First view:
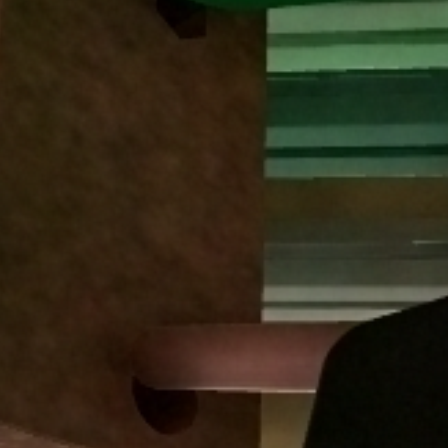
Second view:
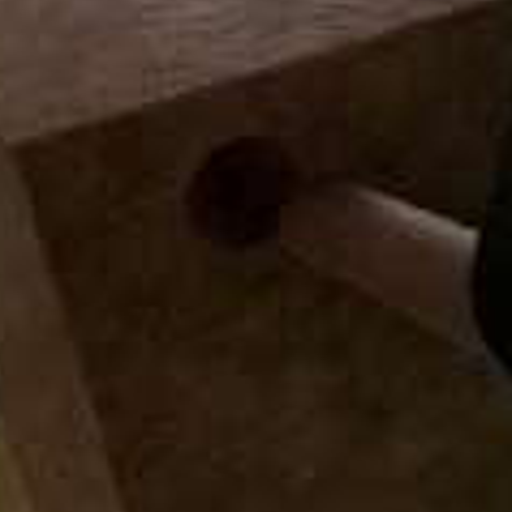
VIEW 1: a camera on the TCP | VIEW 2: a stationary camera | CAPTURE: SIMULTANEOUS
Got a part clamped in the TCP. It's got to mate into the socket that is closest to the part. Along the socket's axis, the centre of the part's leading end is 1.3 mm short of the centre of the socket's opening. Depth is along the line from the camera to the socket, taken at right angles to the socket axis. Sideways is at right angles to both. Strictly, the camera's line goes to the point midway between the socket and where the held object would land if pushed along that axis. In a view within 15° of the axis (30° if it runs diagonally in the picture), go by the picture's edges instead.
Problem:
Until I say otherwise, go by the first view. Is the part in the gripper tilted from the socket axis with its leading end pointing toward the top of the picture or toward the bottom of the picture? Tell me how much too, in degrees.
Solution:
Up, 14.3 deg
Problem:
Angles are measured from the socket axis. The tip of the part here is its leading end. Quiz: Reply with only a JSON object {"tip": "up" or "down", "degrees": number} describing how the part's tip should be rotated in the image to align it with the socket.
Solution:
{"tip": "down", "degrees": 14.3}
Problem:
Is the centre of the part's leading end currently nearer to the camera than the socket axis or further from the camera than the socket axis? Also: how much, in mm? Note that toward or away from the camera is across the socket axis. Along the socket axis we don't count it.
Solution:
Nearer, 1.8 mm
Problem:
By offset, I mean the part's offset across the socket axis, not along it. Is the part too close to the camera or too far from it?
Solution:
Too close
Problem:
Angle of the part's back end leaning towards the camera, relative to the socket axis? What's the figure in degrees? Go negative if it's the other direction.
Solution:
8.3
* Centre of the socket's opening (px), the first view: (165, 394)
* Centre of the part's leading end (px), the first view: (145, 357)
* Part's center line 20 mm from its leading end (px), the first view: (286, 357)
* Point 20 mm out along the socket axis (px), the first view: (309, 335)
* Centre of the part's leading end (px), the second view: (313, 213)
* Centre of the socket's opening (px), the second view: (247, 193)
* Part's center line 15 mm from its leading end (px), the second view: (416, 262)
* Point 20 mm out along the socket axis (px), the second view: (406, 345)
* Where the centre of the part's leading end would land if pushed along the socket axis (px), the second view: (304, 204)
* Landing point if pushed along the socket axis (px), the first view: (136, 361)
